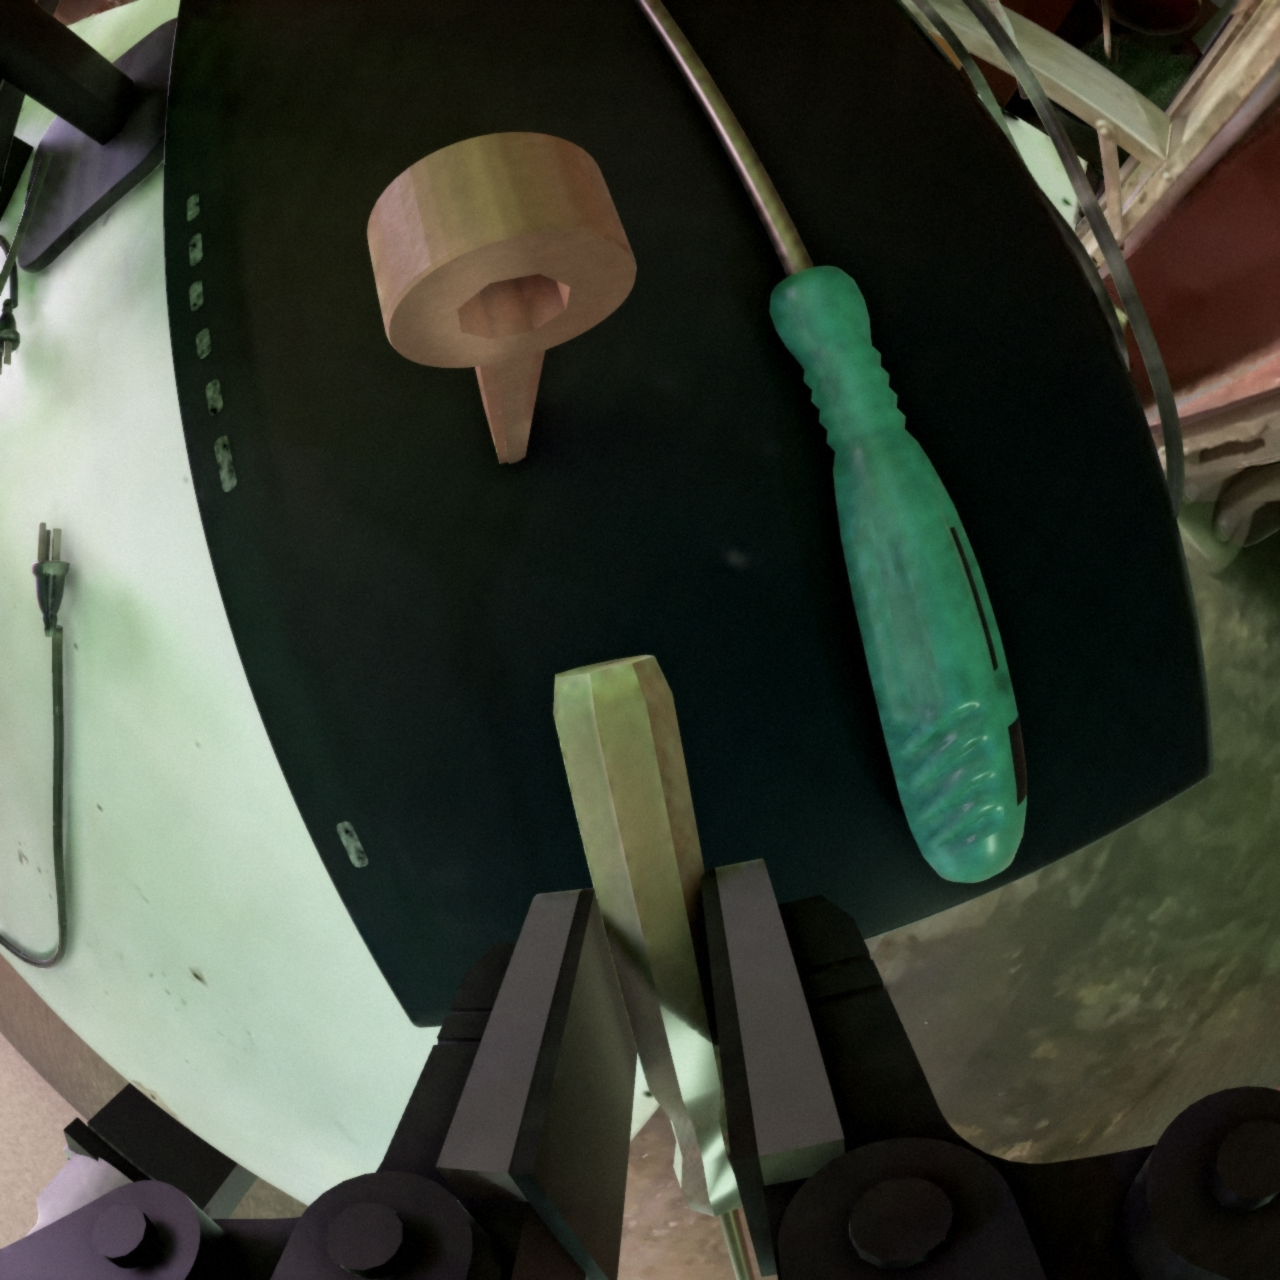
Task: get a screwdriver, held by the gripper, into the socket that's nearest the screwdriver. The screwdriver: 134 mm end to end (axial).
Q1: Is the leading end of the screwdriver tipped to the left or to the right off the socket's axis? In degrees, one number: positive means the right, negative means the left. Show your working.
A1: Leading end at (603, 665)
50 mm back along its center line: (694, 1073)
If it were straight, that would be at (733, 1059)
The difference has a component of 41.3 px to the left
At about 8.38 px/mm, that's 41.3 / 8.38 = 4.9 mm
Its back end leans asin(4.9 / 50) = 6° that way, so its leading end points to the right
Answer: +6
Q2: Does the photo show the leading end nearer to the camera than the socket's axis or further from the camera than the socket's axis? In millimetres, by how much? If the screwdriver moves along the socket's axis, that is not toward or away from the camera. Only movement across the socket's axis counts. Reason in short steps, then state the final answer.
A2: Leading end at (603, 665), socket at (514, 308)
Gap along the axis ≈ 39.6 mm
Pushed straight in, it lands at (494, 298)
Its miss has a component of 15.4 px nearer to the camera
Scale that way ≈ 4.36 px/mm
Offset = 15.4 / 4.36 = 3.5 mm
Answer: 3.5 mm nearer
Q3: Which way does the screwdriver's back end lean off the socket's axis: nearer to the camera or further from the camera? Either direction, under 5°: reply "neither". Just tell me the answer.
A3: neither
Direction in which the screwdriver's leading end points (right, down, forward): [-0.20, -0.98, -0.04]
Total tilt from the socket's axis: 6°
